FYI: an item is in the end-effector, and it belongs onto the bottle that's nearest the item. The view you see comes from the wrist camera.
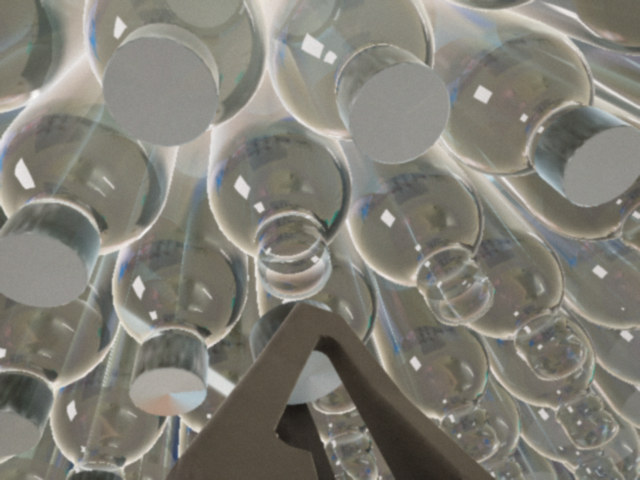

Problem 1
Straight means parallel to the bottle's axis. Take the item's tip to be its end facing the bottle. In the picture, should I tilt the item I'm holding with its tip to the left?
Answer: No

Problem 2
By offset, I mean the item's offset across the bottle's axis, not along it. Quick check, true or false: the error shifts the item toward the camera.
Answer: False

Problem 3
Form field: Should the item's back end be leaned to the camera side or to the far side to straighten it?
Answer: The back end should be leaned 5° to the camera side.

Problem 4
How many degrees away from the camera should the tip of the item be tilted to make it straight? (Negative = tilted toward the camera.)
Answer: 5°

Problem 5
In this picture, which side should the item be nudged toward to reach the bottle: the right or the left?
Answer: It should be nudged toward the right.

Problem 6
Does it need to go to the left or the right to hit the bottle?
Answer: right

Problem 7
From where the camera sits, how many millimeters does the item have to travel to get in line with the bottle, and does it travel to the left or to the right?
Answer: 4.0 mm, to the right
